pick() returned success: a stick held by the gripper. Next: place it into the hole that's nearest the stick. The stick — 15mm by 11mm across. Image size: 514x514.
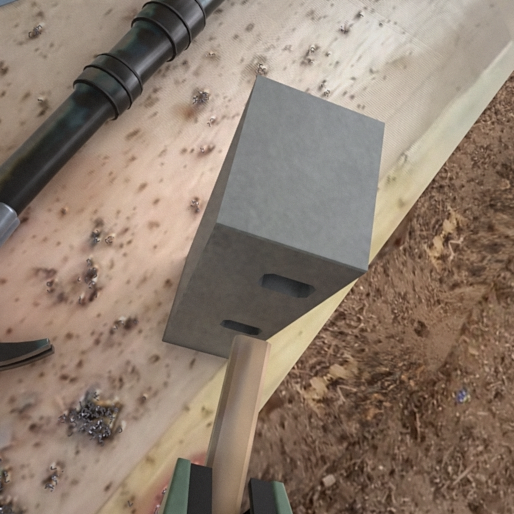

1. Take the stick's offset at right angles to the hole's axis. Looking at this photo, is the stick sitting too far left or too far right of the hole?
It's sitting too far right.
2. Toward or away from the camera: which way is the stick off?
Toward the camera
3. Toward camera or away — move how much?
5.6 mm away from the camera.
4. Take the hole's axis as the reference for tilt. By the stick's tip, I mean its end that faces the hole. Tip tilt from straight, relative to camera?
3.5° away from the camera.
